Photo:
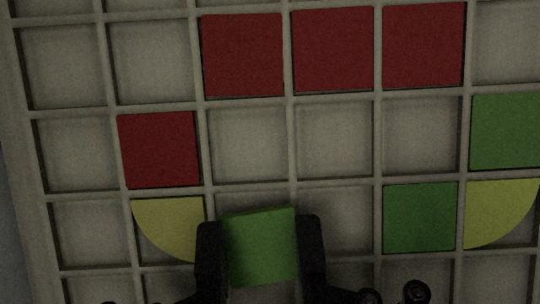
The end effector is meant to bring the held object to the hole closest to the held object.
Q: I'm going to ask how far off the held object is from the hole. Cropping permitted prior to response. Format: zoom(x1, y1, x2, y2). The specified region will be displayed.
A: zoom(150, 114, 340, 304)
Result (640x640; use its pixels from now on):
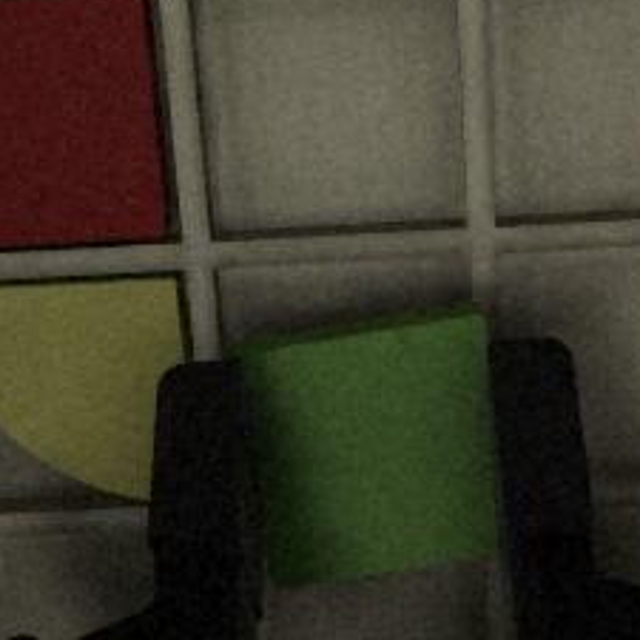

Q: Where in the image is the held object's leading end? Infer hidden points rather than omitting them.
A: (376, 439)

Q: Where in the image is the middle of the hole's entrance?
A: (349, 381)

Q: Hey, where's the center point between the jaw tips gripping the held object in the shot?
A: (371, 418)

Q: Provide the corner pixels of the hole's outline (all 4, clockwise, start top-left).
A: (211, 267), (470, 253), (482, 490), (233, 503)

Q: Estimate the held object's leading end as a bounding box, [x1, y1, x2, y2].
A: [224, 300, 522, 573]

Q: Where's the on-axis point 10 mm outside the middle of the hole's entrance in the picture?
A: (345, 422)

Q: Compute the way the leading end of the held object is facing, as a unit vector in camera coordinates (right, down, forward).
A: [-0.01, -0.24, 0.97]

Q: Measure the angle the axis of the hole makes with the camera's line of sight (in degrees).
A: 24 deg

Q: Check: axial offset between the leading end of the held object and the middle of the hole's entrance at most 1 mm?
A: No

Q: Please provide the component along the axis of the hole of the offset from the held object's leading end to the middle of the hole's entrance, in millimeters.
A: 7 mm

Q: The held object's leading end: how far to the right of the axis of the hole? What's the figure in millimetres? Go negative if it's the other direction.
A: 3

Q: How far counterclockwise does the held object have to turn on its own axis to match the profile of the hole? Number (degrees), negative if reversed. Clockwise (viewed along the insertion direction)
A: -7

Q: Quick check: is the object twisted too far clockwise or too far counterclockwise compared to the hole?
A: counterclockwise

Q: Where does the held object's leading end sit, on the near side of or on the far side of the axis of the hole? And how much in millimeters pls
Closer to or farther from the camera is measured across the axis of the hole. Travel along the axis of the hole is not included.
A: Far side, 3 mm

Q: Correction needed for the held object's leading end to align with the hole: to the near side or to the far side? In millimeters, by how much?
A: Near side, 3 mm

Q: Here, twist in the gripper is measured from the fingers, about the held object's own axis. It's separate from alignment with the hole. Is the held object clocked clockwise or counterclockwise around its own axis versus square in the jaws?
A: Counterclockwise

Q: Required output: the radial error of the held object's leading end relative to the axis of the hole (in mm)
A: 4 mm
